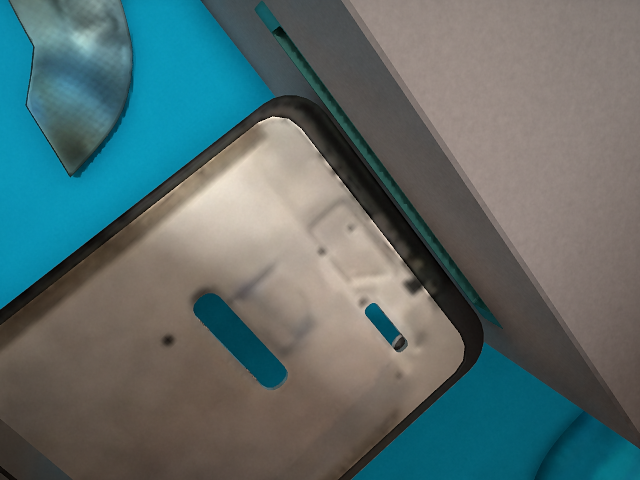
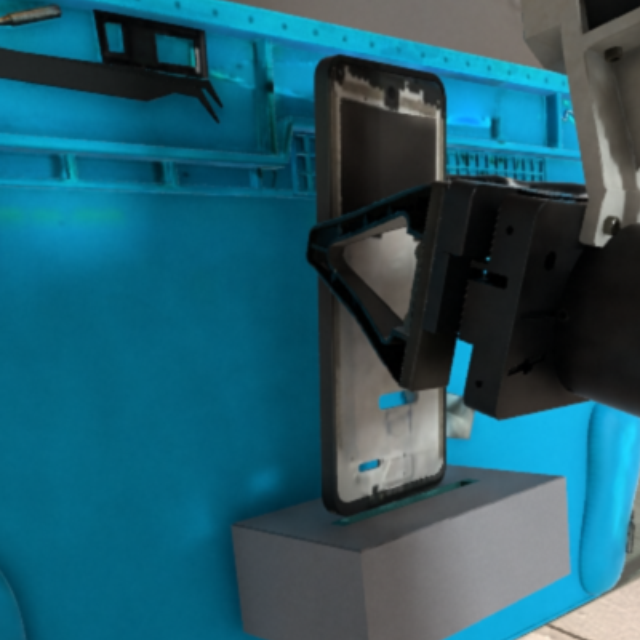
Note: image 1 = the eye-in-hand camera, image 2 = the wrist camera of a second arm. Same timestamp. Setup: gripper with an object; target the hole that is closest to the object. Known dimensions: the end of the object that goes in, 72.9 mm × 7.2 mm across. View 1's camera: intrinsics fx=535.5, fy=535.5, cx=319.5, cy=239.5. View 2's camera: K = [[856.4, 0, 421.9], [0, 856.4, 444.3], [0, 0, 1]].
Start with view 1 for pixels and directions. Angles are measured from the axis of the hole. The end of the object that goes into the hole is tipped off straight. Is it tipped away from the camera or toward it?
away
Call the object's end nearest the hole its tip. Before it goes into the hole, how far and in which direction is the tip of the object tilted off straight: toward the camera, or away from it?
4° away from the camera
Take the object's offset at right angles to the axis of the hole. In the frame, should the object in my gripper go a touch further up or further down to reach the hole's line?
up
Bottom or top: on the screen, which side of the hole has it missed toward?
bottom
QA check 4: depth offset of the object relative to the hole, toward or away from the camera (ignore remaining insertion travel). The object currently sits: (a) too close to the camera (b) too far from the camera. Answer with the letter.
b
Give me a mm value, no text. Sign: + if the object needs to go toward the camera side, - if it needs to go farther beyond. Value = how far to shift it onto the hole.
7
